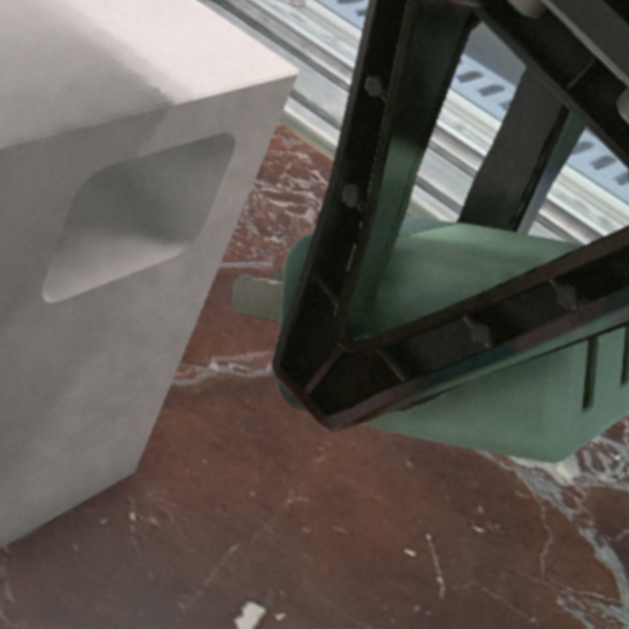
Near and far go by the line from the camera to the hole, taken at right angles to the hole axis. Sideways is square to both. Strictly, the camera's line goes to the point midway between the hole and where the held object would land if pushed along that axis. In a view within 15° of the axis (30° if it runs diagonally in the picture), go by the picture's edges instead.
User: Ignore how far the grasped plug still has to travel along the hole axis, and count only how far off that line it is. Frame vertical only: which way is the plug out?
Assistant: Toward the top
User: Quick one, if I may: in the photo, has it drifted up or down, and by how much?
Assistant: Up, 1.9 mm
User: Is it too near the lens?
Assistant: Yes
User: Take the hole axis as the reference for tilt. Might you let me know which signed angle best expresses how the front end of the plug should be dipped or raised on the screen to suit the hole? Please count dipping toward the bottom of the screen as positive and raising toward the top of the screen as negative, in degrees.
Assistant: -23°
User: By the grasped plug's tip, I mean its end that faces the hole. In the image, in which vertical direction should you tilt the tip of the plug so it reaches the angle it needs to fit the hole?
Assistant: Up
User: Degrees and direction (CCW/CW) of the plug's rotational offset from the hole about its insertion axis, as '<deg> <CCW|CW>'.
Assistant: 10 CW
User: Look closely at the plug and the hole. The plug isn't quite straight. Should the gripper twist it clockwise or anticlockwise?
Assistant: anticlockwise
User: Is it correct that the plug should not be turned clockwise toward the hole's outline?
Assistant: Yes
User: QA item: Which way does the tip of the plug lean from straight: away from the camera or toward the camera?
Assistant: The tip leans 12° away from the camera.
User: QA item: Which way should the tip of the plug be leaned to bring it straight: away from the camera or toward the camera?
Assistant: The tip should be leaned 12° toward the camera.
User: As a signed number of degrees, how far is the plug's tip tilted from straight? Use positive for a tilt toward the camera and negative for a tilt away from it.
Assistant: -12°
